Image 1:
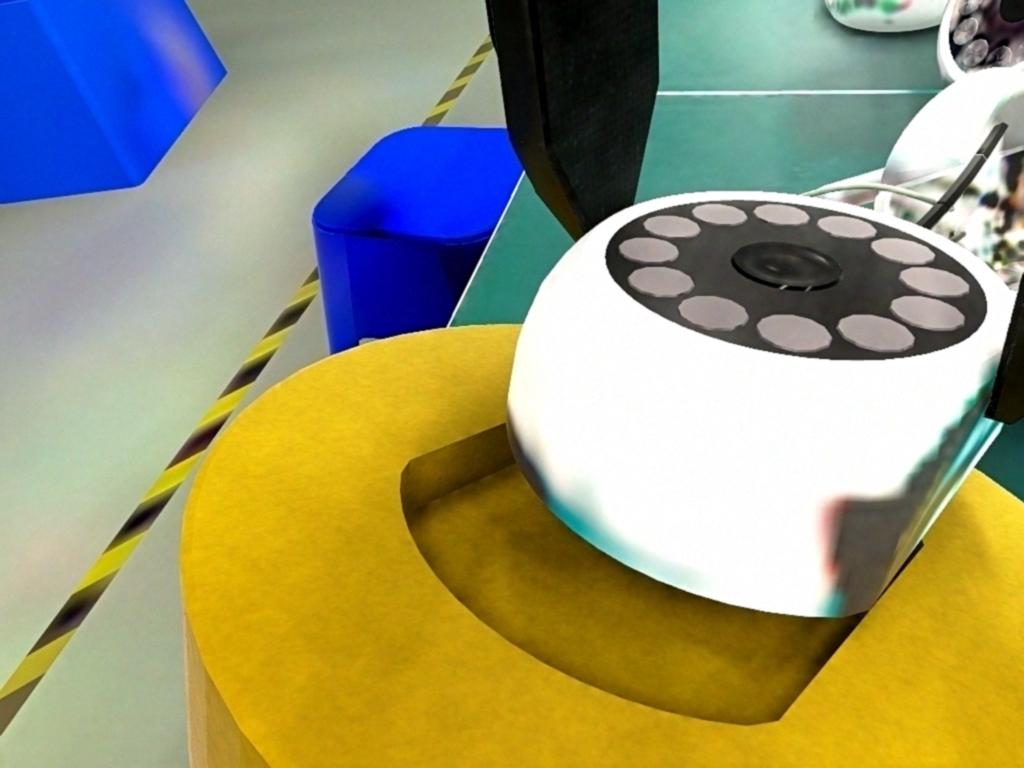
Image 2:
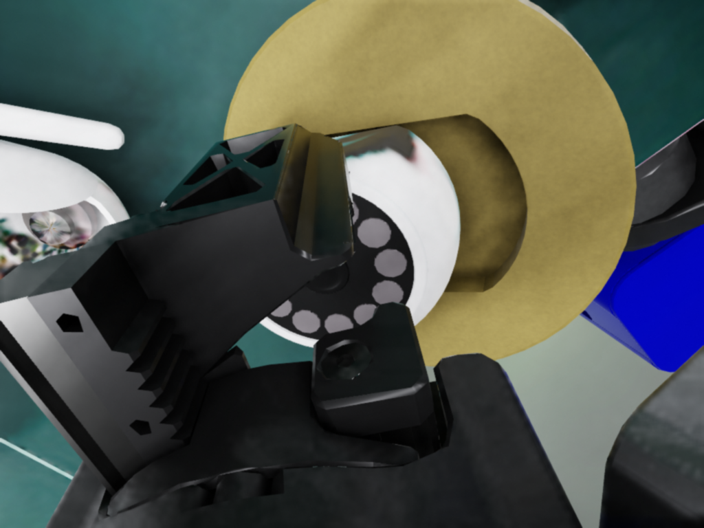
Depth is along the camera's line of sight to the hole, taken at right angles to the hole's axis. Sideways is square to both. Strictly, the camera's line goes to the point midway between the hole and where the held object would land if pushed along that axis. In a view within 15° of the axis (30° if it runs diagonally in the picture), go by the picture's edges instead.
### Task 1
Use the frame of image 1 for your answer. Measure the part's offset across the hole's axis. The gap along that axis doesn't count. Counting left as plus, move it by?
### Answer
9 mm
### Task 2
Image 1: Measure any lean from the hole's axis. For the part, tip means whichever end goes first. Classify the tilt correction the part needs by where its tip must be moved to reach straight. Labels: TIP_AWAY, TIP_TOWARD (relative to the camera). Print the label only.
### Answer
TIP_TOWARD
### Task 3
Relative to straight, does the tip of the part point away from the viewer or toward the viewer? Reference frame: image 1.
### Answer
away
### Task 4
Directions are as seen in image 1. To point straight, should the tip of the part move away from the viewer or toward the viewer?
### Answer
toward
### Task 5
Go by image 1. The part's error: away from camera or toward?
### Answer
Away from the camera.
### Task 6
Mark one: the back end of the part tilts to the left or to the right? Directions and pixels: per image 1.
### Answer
left
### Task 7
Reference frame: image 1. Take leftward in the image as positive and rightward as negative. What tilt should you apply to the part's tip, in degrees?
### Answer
5°
